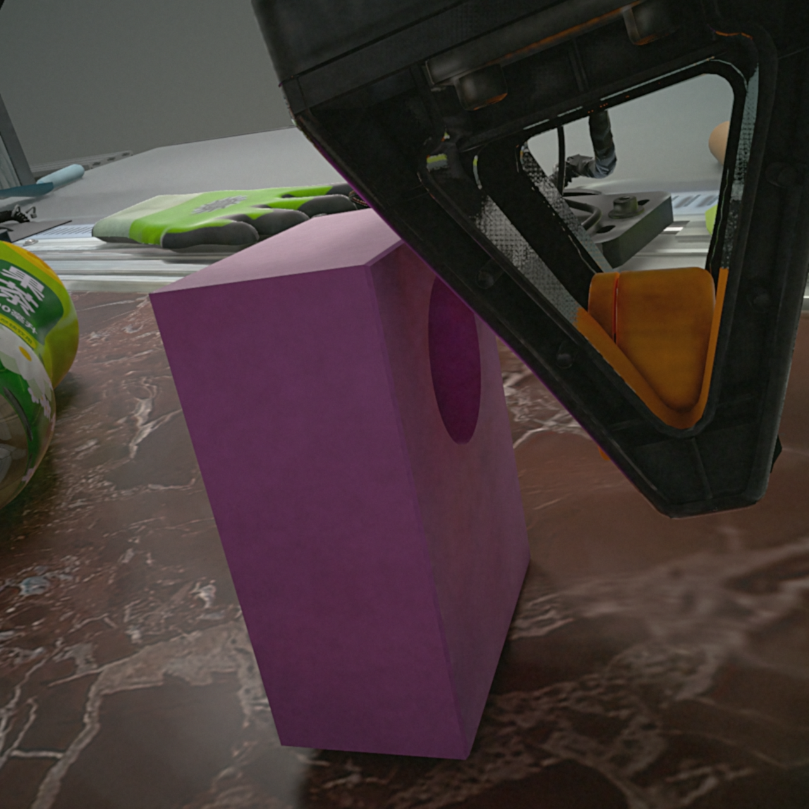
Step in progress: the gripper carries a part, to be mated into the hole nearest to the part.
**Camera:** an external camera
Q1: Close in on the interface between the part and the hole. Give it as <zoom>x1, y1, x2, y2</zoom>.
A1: <zoom>329, 90, 809, 570</zoom>
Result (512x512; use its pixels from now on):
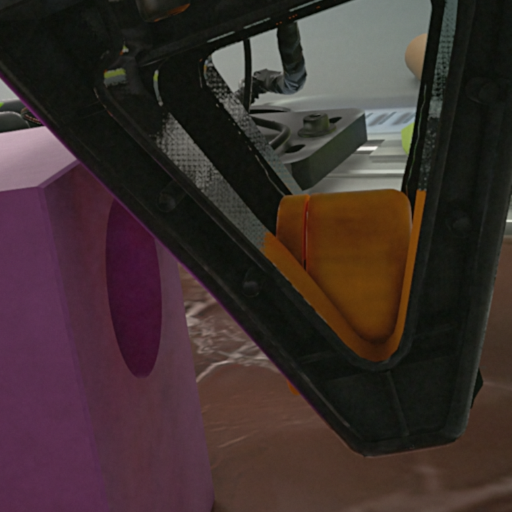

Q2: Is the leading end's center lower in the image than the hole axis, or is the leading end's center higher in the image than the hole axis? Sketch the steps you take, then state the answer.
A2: Leading end at x=289, y=295, hole at x=136, y=283
Gap along the axis ≈ 24.7 mm
Pushed straight in, it lands at x=134, y=308
Its miss has a component of 25.2 px toward the bottom of the picture
Scale that way ≈ 6.11 px/mm
Offset = 25.2 / 6.11 = 4.1 mm
=> Lower

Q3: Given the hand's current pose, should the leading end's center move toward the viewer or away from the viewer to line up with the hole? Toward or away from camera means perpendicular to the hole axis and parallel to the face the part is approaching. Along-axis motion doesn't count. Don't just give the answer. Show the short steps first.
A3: Leading end at x=289, y=295, hole at x=136, y=283
Gap along the axis ≈ 24.7 mm
Pushed straight in, it lands at x=134, y=308
Its miss has a component of 3.9 px toward the viewer
Scale that way ≈ 1.72 px/mm
Offset = 3.9 / 1.72 = 2.3 mm
=> Away

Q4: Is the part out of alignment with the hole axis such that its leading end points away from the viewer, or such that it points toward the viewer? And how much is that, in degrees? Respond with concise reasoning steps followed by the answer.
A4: If it were straight, the part would be seen about 83° from end-on
It's seen about 83° from end-on
Its back end leans 83 - 83 = 0°
=> 0°

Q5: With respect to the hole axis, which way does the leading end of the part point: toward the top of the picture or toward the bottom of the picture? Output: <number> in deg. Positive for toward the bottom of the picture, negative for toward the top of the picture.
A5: -1
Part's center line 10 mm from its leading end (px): x=357, y=291
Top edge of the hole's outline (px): x=128, y=187
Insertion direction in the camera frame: [-0.94, 0.07, 0.34]
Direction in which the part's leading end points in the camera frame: [-0.94, 0.04, 0.34]
